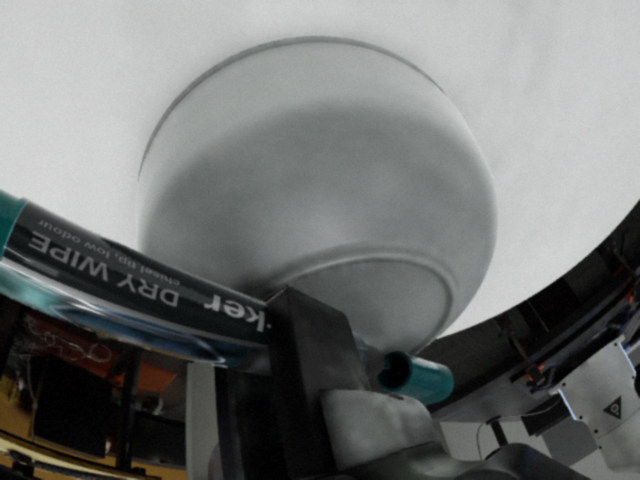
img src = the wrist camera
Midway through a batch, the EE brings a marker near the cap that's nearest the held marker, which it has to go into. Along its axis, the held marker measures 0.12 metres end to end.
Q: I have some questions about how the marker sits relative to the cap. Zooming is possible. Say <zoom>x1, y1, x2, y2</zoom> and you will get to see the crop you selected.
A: <zoom>330, 320, 440, 430</zoom>
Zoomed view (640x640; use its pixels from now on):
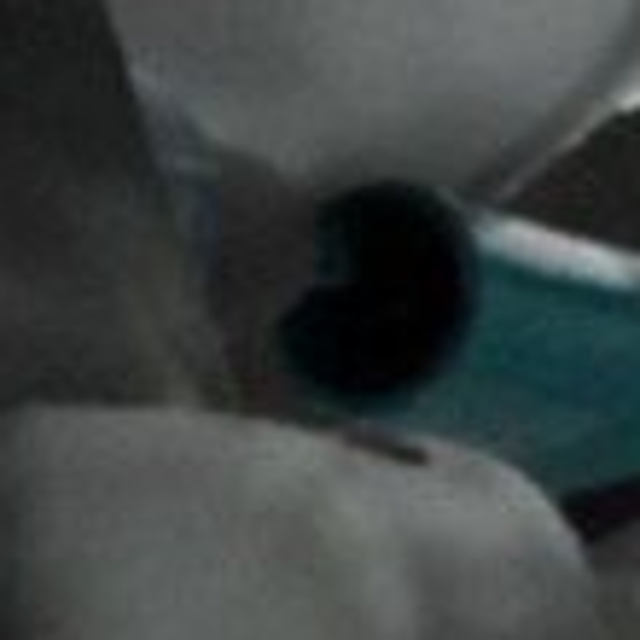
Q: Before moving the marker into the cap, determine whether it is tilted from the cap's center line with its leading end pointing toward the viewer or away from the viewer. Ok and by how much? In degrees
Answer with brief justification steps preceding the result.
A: Leading end at x=327, y=260
10 mm back along its center line: x=242, y=245
If it were straight, that would be at x=234, y=227
The difference has a component of 13.2 px toward the viewer
At about 13.97 px/mm, that's 13.2 / 13.97 = 0.9 mm
Its tail end leans asin(0.9 / 10) = 5° that way, so its leading end points away from the viewer
=> away, 5 degrees
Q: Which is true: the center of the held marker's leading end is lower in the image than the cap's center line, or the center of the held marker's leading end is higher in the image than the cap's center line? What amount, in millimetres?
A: higher, 1.4 mm
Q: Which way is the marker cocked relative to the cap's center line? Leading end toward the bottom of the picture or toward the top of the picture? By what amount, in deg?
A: up, 5 degrees
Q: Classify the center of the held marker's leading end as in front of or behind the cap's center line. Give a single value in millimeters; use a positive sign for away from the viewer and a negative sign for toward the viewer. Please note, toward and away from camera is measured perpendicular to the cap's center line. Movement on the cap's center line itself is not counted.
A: -2.8
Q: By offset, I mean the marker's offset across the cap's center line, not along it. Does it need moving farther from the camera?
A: Yes.
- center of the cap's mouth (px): x=370, y=297
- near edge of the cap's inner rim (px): x=454, y=326
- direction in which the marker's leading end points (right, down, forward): [0.64, 0.40, 0.66]
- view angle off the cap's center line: 33 degrees
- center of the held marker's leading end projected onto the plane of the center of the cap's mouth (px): x=411, y=289
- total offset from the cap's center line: 3.1 mm
